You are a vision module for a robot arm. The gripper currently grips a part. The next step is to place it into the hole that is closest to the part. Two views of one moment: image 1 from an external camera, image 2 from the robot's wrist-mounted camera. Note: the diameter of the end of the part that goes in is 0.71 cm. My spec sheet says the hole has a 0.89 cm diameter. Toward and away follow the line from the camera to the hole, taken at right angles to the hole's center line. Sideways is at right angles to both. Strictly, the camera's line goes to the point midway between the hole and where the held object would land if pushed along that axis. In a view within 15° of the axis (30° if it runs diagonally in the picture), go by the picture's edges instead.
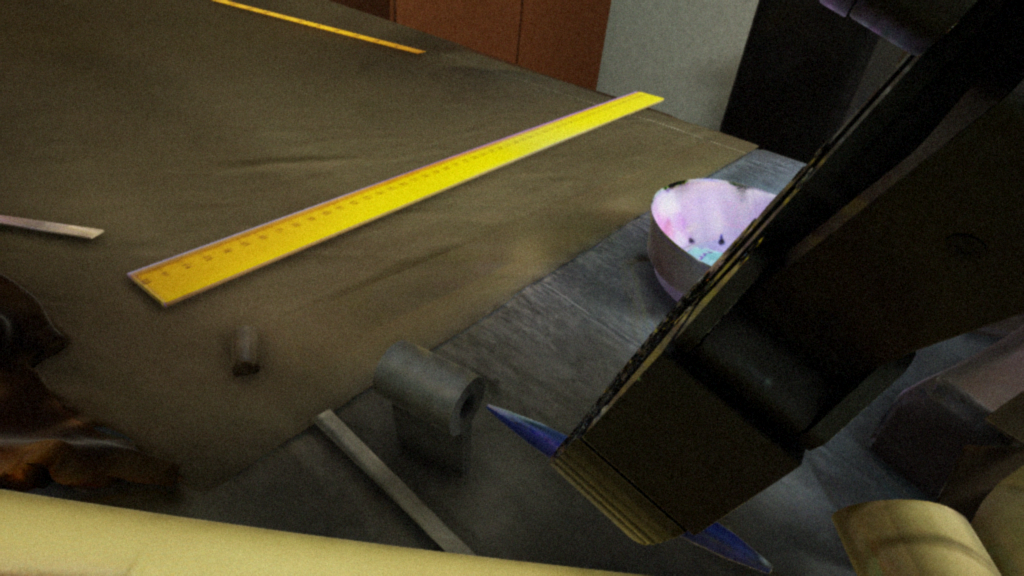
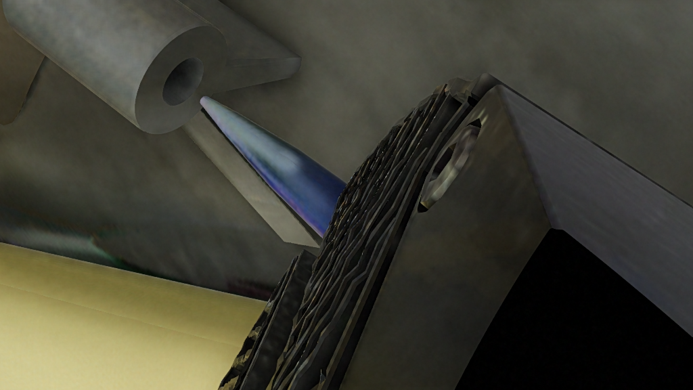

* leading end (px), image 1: (487, 406)
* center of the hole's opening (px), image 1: (467, 406)
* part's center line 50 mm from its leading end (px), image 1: (636, 492)
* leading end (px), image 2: (202, 99)
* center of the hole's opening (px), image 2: (183, 82)
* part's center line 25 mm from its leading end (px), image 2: (325, 202)
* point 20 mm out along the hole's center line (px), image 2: (278, 152)
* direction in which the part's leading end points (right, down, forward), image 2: [-0.75, -0.62, 0.22]
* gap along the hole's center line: 6 mm
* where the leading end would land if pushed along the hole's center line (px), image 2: (172, 76)
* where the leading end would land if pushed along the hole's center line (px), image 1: (470, 397)

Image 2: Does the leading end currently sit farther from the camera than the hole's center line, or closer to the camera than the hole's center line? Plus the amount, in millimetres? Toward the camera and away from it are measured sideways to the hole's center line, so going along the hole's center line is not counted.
closer, 3 mm

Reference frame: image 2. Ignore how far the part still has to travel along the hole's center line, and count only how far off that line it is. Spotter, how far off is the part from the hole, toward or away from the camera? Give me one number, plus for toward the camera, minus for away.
+3 mm

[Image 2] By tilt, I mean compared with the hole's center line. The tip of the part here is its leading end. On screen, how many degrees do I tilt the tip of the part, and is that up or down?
3°, down

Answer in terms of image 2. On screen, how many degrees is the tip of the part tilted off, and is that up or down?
3°, up
